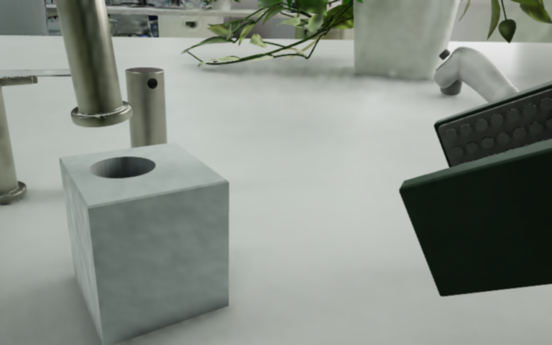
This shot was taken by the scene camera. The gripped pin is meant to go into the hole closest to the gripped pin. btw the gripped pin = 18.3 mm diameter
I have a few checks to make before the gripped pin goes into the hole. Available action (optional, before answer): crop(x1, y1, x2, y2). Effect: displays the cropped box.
crop(0, 0, 260, 260)
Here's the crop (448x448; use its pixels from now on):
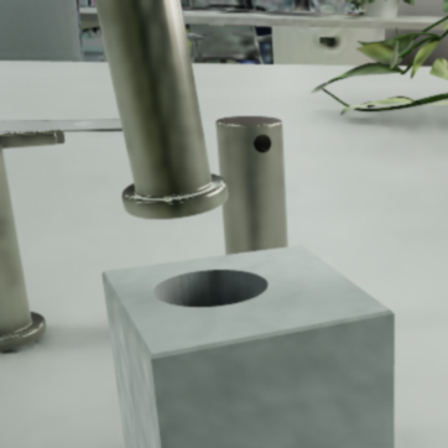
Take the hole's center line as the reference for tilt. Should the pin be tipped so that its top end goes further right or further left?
right
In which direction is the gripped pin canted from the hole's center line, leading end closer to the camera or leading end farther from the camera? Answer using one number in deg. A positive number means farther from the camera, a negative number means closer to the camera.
4
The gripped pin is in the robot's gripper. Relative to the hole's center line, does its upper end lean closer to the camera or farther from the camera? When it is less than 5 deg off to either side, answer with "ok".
ok
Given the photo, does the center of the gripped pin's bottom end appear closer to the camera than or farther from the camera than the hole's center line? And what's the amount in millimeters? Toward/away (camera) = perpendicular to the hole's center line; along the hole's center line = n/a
1 mm closer
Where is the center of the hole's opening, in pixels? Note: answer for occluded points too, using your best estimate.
(211, 287)
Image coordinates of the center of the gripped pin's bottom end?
(177, 203)
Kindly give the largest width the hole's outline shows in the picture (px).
115
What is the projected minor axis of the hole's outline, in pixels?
37
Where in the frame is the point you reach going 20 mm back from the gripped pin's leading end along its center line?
(156, 94)
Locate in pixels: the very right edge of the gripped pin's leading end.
(228, 197)
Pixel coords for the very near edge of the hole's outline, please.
(214, 306)
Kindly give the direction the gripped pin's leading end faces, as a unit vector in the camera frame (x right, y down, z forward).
[0.02, 0.90, 0.43]
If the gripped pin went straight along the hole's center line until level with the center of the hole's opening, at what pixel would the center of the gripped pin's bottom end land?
(186, 291)
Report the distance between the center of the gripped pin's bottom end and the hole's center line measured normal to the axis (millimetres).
5
